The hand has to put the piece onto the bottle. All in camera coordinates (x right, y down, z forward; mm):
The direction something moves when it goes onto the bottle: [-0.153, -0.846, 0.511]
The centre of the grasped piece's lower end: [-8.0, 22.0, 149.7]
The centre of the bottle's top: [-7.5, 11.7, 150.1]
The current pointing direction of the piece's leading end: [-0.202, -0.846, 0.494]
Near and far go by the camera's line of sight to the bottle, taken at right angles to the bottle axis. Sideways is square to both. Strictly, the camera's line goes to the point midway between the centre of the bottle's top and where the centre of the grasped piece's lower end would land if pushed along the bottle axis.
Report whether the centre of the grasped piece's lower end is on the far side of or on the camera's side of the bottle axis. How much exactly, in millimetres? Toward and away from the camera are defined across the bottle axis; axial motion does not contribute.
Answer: 5 mm to the far side
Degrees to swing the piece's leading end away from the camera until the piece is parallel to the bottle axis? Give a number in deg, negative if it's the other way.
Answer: 0.8
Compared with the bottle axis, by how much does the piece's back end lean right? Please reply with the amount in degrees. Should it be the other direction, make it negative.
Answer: 2.8
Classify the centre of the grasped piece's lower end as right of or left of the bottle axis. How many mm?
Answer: 2 mm left
